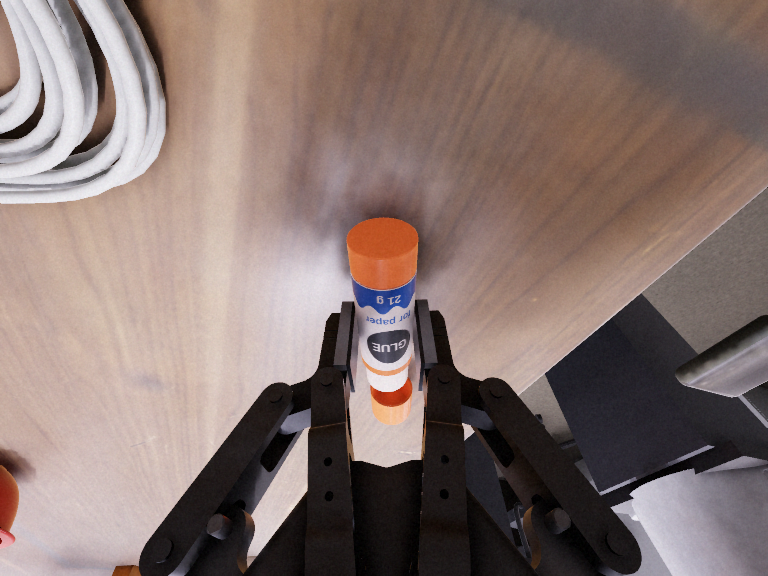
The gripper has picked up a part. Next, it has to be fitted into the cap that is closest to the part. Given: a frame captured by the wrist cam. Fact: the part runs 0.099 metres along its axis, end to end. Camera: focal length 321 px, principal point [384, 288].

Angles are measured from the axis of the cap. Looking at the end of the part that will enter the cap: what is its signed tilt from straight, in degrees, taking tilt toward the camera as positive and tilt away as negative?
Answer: -3°
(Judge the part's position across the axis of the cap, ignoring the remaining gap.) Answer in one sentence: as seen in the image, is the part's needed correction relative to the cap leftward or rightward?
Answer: Its needed correction is rightward.
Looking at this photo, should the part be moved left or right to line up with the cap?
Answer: It should be moved right.
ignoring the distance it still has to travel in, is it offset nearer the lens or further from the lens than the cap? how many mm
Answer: nearer the lens, 4.6 mm
